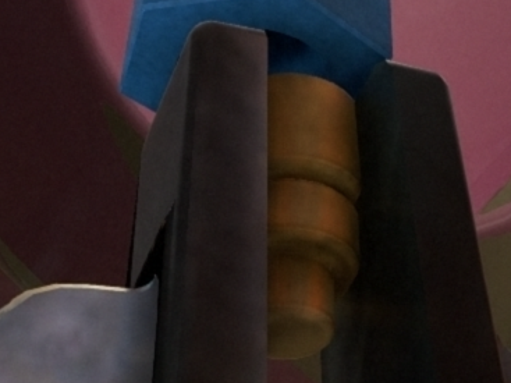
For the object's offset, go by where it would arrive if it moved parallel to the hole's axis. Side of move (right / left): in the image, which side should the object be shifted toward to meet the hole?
Left

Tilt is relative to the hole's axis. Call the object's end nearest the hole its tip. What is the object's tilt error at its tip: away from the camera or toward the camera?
The tip is off by 8° away from the camera.

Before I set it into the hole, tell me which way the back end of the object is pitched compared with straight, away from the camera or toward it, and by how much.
Toward the camera by 8°

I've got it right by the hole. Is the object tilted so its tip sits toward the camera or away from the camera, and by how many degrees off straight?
Tip away from the camera, 8°
